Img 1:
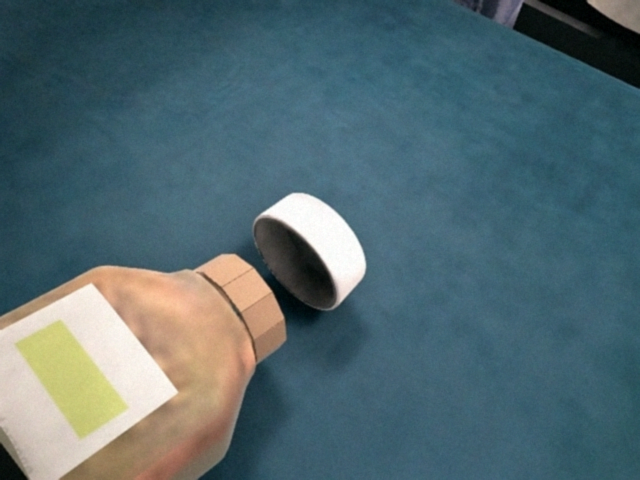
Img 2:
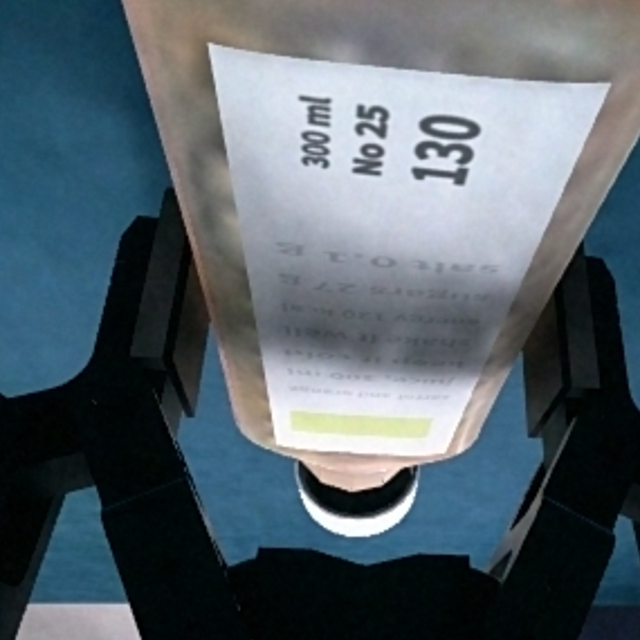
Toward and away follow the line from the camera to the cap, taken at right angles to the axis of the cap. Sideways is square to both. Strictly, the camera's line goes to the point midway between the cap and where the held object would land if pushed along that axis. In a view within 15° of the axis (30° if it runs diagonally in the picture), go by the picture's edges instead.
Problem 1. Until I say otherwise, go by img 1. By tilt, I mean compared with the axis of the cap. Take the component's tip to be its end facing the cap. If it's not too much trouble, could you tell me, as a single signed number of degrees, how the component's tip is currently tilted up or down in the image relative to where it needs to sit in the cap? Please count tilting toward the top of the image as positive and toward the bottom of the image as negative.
-8°
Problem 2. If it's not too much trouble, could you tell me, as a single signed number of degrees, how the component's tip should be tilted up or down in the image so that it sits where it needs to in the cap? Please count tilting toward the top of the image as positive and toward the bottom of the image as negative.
+8°
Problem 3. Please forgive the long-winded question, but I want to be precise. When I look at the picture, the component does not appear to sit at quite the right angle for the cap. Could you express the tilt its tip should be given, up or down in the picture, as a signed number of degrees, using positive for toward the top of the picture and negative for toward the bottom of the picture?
+8°
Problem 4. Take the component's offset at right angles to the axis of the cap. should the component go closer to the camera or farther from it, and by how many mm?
farther from the camera, 1.7 mm
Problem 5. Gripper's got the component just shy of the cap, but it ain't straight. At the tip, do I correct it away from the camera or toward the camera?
Toward
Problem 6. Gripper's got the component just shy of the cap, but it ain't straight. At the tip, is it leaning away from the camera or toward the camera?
Away
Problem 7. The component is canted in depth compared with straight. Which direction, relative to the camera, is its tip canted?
Away from the camera
